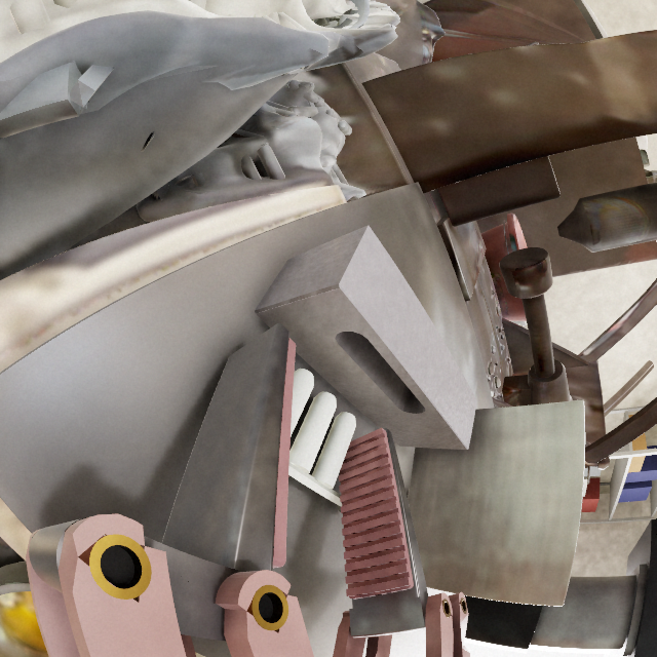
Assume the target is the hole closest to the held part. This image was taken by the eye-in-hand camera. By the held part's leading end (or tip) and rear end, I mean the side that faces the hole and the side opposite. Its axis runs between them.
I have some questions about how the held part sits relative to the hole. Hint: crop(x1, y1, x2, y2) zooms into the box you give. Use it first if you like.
crop(180, 200, 530, 550)
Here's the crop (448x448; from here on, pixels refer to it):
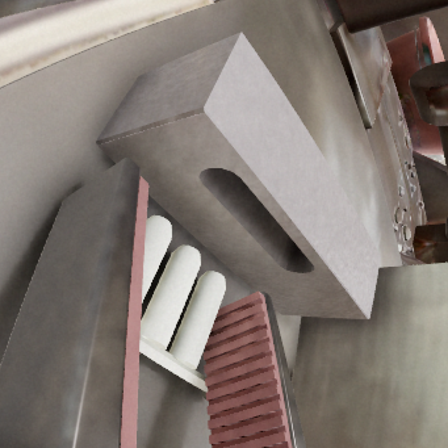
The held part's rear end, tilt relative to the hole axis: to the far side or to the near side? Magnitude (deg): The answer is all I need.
Near side, 6°
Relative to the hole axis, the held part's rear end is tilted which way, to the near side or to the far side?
Near side
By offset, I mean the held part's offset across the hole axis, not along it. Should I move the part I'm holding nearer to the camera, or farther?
I should move it nearer.
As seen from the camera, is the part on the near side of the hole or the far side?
far
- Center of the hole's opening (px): (263, 228)
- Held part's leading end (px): (175, 237)
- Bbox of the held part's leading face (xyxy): [109, 176, 231, 282]
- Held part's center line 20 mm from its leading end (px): (146, 302)
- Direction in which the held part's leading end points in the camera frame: [0.34, -0.70, 0.62]
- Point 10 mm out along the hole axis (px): (252, 262)
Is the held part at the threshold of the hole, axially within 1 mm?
No
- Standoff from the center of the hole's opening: 9 mm
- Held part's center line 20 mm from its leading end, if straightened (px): (145, 304)
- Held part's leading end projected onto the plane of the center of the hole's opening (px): (187, 210)
